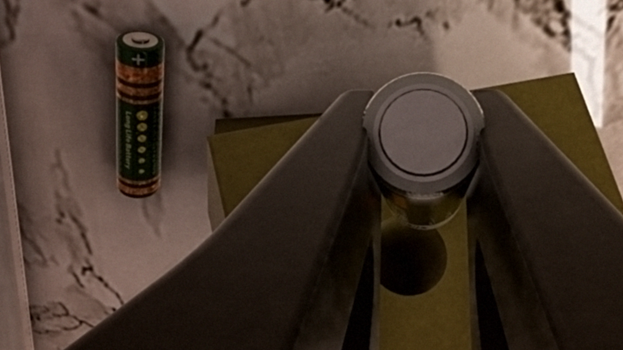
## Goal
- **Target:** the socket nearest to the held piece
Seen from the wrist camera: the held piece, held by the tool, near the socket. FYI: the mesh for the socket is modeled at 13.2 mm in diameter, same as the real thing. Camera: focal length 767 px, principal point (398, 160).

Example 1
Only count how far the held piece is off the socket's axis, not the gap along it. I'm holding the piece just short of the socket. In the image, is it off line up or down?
up
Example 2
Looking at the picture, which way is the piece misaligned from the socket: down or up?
Up
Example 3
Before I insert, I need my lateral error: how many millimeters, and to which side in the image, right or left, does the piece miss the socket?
3.1 mm, left
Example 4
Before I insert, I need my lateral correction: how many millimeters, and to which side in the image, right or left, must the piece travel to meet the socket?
3.1 mm, right
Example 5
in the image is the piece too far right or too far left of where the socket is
too far left
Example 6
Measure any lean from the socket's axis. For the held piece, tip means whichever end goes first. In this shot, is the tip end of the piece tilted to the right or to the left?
It's tilted to the right.
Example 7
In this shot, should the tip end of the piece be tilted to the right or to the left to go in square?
It should be tilted to the left.
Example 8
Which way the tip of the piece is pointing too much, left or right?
It points too much to the right.
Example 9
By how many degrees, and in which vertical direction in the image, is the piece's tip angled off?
12° up
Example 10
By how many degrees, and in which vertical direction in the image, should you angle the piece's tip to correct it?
12° down
